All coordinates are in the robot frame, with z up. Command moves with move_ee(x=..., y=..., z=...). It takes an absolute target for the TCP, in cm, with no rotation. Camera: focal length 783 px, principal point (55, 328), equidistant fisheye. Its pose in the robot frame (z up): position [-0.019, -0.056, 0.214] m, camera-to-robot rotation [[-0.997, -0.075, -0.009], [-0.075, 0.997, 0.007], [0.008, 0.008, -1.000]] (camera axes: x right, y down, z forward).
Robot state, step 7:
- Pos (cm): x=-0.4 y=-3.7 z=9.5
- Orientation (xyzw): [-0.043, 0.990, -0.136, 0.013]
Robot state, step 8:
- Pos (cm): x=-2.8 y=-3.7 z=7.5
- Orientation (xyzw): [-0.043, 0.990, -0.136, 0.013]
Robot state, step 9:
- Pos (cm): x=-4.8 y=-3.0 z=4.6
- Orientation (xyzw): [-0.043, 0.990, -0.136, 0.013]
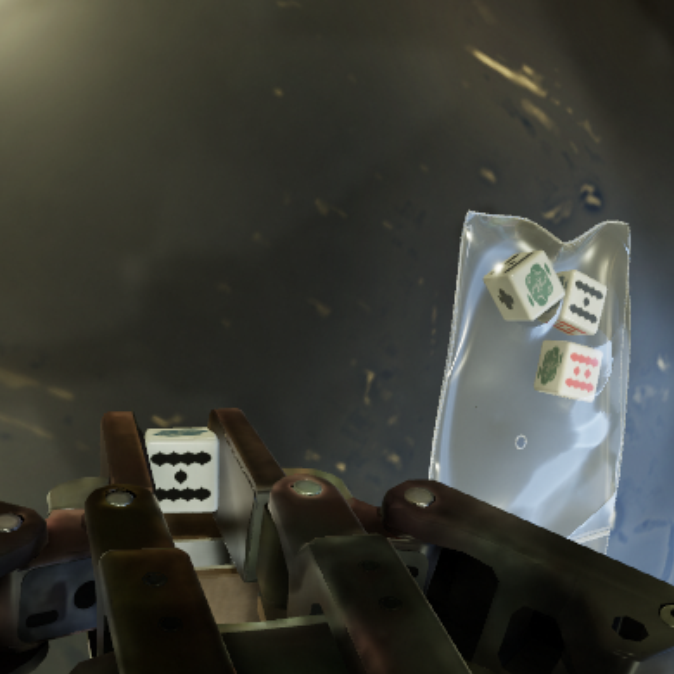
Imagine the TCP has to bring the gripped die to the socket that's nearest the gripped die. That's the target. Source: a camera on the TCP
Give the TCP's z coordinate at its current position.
4.6 cm
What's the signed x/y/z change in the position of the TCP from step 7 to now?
x=-4.4 y=0.7 z=-4.9
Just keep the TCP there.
move_ee(x=-4.8, y=-3.0, z=4.6)
